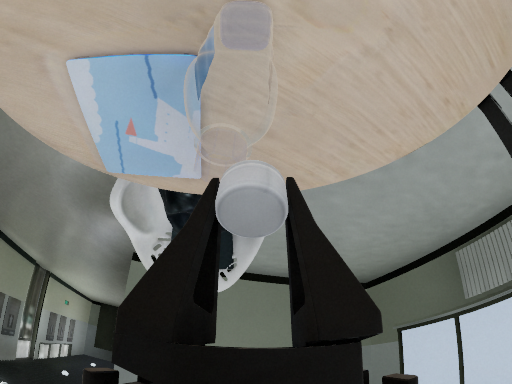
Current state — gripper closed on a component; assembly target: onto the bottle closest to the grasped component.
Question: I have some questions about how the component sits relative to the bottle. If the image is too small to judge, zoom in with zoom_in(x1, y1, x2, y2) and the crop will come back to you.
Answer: zoom_in(140, 110, 360, 330)
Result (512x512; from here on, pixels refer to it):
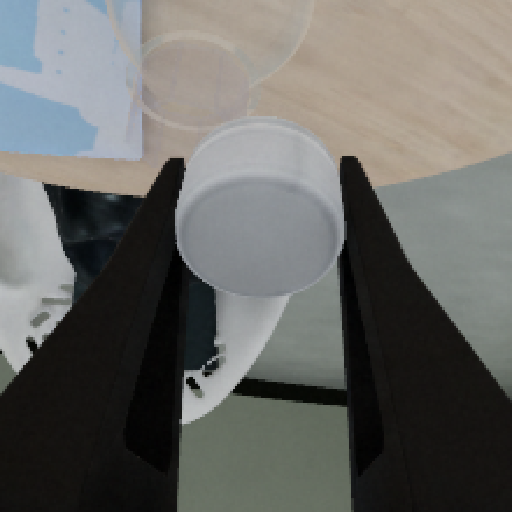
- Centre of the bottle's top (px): [183, 139]
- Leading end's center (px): [262, 176]
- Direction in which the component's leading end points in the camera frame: [0.02, -0.59, 0.81]
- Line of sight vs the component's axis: 35.0 degrees
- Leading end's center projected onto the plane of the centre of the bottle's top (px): [263, 150]

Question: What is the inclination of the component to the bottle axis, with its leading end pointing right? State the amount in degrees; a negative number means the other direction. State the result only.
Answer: 1.9

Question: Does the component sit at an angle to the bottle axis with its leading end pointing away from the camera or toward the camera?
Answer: Away

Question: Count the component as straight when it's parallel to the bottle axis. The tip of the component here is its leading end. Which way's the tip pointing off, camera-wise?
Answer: Away from the camera.
